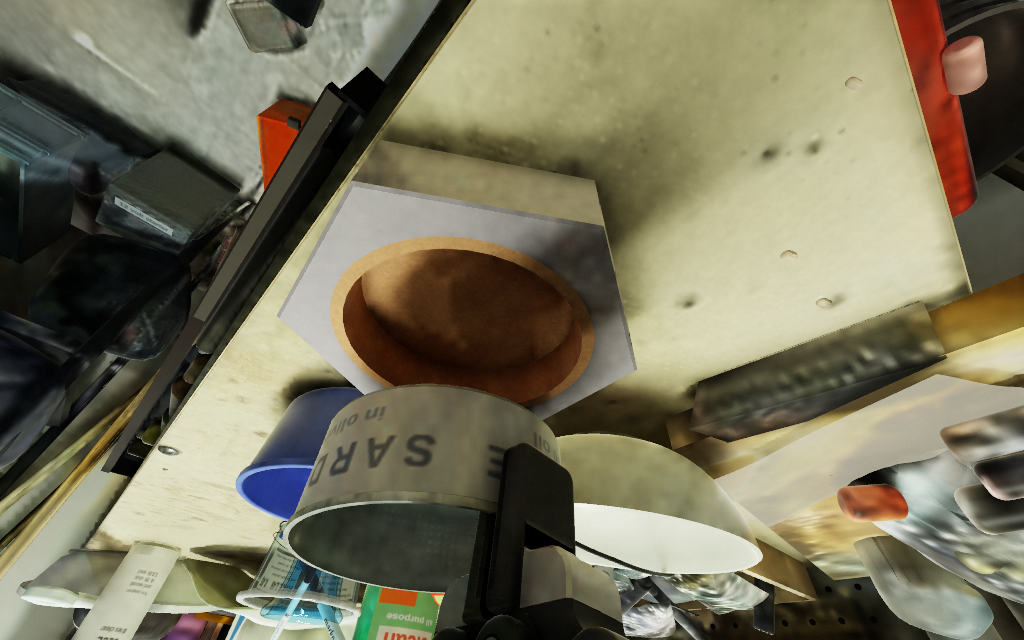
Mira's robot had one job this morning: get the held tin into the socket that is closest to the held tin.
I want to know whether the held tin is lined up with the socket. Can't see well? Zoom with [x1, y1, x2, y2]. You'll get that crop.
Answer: [230, 130, 730, 630]
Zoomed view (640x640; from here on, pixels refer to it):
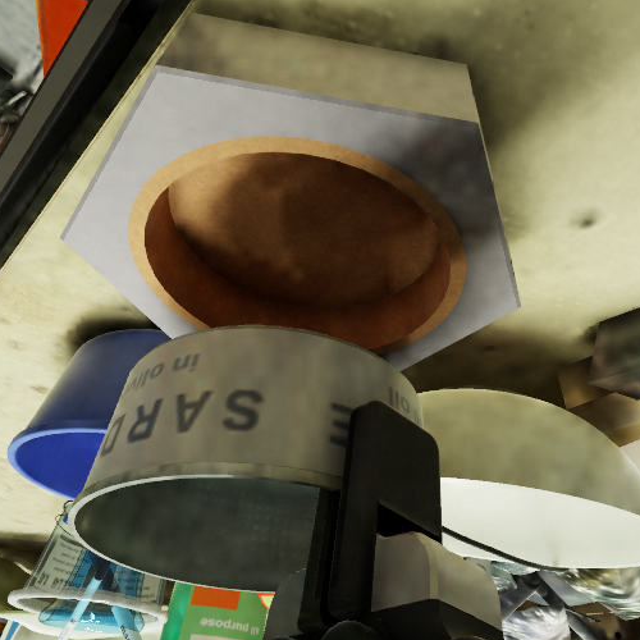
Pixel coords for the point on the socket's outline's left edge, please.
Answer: [145, 248]
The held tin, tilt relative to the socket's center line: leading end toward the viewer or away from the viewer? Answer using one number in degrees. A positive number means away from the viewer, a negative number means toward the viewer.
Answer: +3
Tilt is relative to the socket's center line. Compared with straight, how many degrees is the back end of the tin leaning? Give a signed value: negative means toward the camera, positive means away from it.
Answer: -3°
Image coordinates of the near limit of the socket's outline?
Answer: [320, 155]
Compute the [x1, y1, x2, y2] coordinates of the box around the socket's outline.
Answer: [144, 153, 450, 355]
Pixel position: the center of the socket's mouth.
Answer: [298, 275]
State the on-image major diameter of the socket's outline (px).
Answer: 308 px
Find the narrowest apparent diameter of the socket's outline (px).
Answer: 198 px
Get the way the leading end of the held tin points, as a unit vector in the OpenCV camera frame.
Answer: [0.02, -0.68, 0.73]
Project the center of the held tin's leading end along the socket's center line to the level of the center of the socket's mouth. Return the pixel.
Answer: [291, 333]
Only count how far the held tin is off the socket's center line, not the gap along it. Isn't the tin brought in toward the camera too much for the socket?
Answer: No
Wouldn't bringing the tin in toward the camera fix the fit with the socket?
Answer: Yes
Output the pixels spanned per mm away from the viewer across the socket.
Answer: 2.3
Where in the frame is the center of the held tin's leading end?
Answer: [278, 409]
